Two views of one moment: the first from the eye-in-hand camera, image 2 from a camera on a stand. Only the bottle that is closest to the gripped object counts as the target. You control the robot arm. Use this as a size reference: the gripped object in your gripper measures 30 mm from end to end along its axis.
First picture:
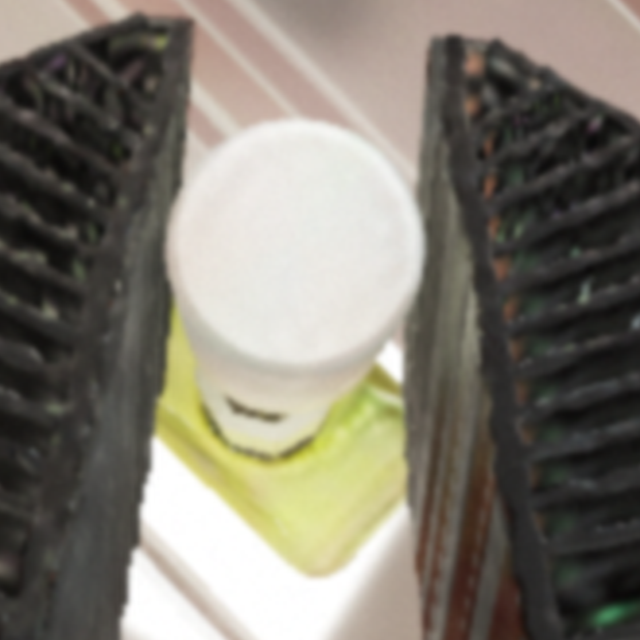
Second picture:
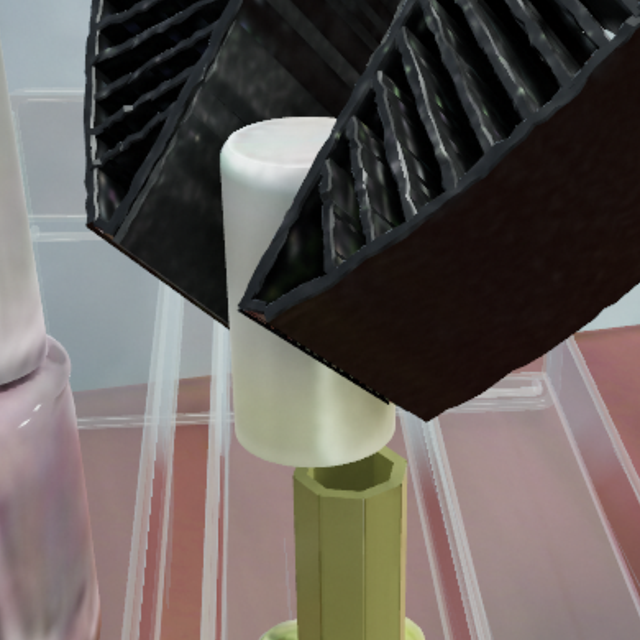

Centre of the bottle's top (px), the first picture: (267, 366)
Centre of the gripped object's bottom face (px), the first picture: (285, 310)
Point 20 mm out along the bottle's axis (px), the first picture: (268, 339)
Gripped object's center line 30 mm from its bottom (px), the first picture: (296, 242)
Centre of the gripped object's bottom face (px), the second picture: (315, 425)
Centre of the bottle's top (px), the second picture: (350, 468)
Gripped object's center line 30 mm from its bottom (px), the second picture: (306, 141)
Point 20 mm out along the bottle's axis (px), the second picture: (349, 294)
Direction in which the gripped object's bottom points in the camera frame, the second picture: [-0.02, 0.88, 0.48]
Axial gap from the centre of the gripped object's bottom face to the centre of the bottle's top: 6.3 mm
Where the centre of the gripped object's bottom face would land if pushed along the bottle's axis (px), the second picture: (316, 479)
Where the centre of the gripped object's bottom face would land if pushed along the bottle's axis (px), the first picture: (284, 320)
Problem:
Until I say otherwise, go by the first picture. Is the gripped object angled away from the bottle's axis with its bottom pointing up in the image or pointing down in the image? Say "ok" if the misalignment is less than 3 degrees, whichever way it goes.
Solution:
ok
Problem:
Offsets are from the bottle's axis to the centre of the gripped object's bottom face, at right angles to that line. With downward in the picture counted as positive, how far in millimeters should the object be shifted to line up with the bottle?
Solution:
+3.8 mm
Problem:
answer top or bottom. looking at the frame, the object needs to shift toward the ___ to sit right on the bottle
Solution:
bottom
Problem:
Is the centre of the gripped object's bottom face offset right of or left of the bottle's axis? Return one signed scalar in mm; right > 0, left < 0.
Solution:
1.4
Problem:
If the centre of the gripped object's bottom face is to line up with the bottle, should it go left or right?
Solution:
Left
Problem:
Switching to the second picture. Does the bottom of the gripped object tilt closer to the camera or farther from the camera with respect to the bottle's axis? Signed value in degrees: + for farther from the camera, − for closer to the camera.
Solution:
0
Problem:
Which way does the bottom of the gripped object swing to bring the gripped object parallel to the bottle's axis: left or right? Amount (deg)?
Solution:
Left, 1 degree
